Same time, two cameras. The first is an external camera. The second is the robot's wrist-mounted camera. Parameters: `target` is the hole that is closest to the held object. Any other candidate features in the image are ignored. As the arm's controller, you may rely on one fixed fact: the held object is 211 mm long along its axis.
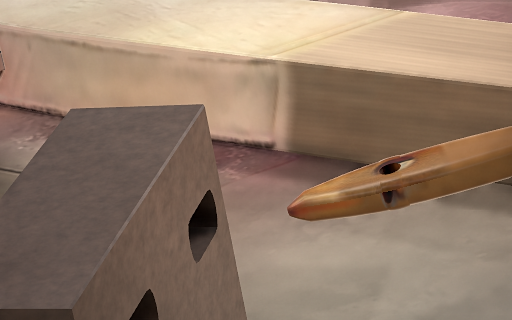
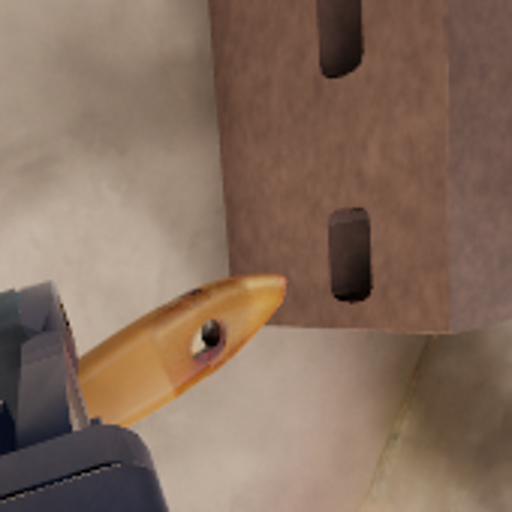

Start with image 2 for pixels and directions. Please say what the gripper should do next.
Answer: Tilt the held object's rear end 15° up in the image and 7° away from the camera, pivoting on its leading end. Move the held object 3.1 mm up in the image and 2.5 mm away from the camera. Then slide it straight in.
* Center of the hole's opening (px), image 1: (203, 226)
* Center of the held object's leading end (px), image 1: (288, 211)
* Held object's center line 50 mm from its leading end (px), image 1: (455, 166)
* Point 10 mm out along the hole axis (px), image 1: (235, 225)
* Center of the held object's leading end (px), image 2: (282, 280)
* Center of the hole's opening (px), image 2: (349, 255)
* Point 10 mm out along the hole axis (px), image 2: (321, 260)
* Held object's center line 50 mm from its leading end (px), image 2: (142, 367)
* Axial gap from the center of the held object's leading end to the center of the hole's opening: 25.9 mm
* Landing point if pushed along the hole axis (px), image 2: (358, 265)
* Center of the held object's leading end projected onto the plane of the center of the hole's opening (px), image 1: (204, 212)

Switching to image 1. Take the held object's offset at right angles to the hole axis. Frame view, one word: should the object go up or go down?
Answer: down

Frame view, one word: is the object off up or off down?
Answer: up

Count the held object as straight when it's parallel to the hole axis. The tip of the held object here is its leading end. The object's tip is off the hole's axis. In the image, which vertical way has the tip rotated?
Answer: Down
